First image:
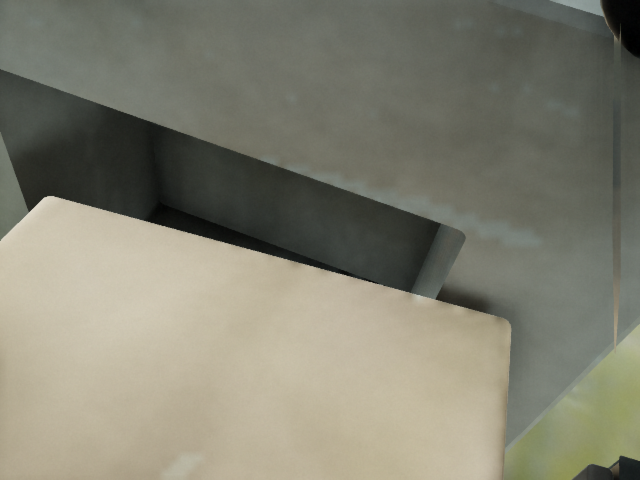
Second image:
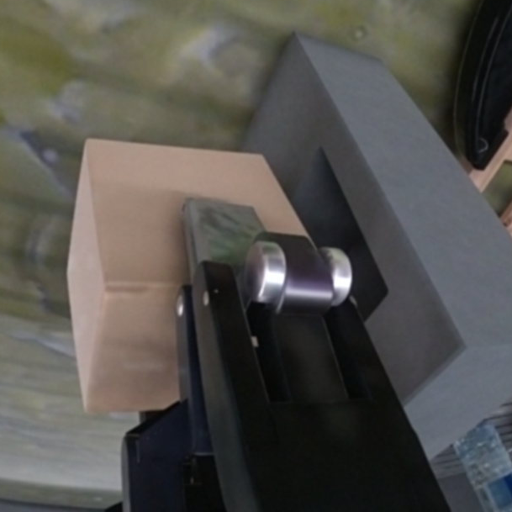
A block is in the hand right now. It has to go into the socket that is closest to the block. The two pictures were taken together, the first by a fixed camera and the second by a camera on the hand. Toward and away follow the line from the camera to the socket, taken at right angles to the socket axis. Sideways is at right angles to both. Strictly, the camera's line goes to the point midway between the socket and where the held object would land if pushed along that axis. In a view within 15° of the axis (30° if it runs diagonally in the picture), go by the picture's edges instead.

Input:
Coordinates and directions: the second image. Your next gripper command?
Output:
Tilt the block's rear end 6.9° toward the top of the picture and 2.4° further from the camera, pivoting on its leading end. Twist it 4.1° clockwise, as seen from its rear end. Move the block 0.9 mm toward the top of the picture and 15.2 mm nearer to the camera. Then push it straight in.
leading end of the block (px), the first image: [259, 386]
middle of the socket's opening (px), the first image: [210, 291]
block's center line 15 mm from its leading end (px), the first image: [223, 474]
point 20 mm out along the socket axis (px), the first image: [143, 404]
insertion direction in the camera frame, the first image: [0.33, -0.70, 0.63]
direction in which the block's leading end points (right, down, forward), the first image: [0.27, -0.64, 0.72]
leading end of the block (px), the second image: [264, 277]
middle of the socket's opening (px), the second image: [305, 278]
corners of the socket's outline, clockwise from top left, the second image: [320, 144], [389, 292], [288, 409], [251, 268]
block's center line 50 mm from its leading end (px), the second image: [115, 278]
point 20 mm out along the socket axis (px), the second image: [246, 273]
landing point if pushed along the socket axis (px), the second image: [283, 279]
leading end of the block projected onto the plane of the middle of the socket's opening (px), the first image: [276, 349]
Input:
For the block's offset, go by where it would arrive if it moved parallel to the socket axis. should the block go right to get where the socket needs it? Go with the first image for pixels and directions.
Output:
no
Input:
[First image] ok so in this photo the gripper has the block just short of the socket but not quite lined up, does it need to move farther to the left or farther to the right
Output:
farther to the left
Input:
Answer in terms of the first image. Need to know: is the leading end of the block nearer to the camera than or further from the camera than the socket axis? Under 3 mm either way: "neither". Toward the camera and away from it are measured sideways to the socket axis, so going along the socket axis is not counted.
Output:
further
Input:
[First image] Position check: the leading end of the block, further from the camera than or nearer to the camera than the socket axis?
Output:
further
